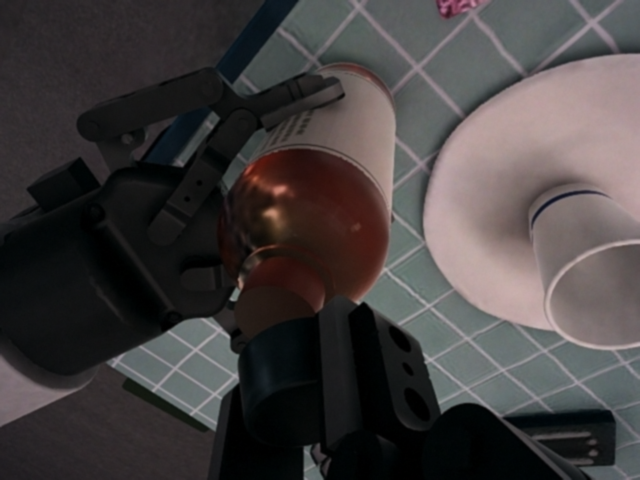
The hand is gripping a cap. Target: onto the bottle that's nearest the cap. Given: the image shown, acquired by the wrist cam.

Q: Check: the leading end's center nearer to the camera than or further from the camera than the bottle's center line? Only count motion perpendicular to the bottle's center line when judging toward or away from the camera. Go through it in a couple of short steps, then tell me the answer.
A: Leading end at (298, 356), bottle at (275, 319)
Gap along the axis ≈ 17.1 mm
Pushed straight on, it lands at (310, 311)
Its miss has a component of 18.2 px nearer to the camera
Scale that way ≈ 2.55 px/mm
Offset = 18.2 / 2.55 = 7.1 mm
Final answer: Nearer
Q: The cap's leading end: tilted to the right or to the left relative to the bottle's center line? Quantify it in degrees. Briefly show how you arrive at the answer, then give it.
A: Leading end at (298, 356)
10 mm back along its center line: (306, 391)
If it were straight, that would be at (290, 388)
The difference has a component of 16.2 px to the right
At about 4.26 px/mm, that's 16.2 / 4.26 = 3.8 mm
Its rear end leans asin(3.8 / 10) = 22° that way, so its leading end points to the left
Final answer: Left, 22°
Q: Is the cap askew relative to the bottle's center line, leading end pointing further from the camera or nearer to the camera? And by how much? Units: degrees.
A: Nearer, 3°
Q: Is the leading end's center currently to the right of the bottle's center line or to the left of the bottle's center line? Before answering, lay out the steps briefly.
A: Leading end at (298, 356), bottle at (275, 319)
Gap along the axis ≈ 17.1 mm
Pushed straight on, it lands at (310, 311)
Its miss has a component of 31.2 px to the right
Scale that way ≈ 3.5 px/mm
Offset = 31.2 / 3.5 = 8.9 mm
Final answer: Right
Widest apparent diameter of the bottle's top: 86 px
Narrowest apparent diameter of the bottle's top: 61 px
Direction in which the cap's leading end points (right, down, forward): [-0.21, -0.64, 0.74]
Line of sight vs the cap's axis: 56°
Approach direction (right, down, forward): [0.15, -0.54, 0.82]
